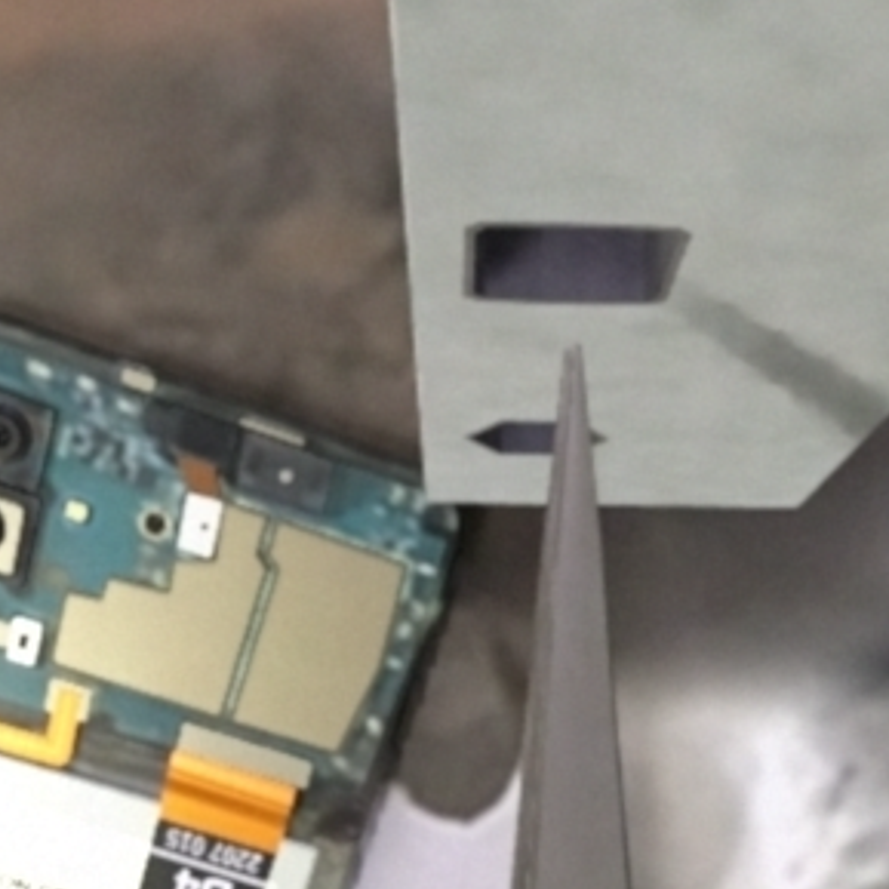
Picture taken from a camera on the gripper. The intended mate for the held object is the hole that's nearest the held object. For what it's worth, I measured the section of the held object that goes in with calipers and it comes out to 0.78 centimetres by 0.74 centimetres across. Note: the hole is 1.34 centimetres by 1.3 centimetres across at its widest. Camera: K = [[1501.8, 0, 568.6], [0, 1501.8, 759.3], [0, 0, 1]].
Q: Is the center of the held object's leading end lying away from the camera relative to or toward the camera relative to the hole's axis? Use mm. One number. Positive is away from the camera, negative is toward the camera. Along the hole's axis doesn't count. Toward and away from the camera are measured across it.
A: -5
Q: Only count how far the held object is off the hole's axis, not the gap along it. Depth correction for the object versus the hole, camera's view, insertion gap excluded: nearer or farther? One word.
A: farther
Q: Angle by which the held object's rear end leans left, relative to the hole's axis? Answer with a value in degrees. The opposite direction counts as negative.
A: 0.5
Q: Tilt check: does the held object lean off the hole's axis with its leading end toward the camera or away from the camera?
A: toward
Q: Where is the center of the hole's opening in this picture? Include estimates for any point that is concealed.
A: [571, 266]
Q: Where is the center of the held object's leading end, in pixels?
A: [572, 346]
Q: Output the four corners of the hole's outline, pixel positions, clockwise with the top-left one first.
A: [475, 224], [682, 230], [655, 303], [472, 298]
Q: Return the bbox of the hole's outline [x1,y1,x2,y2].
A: [472, 224, 682, 303]
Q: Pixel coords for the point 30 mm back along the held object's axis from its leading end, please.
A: [570, 795]
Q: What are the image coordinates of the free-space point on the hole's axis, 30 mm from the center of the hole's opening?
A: [573, 699]
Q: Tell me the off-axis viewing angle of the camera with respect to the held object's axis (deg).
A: 84.3°
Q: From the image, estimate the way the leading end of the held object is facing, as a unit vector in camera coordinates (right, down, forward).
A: [0.00, -0.99, -0.17]
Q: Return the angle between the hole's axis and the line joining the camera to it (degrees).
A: 68.3°
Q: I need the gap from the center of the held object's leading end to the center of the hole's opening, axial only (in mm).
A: 7 mm
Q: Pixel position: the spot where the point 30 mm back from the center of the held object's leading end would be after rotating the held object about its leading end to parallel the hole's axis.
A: [574, 804]
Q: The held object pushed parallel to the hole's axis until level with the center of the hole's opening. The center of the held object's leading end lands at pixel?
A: [572, 238]
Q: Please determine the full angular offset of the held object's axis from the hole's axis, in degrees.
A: 13.2°
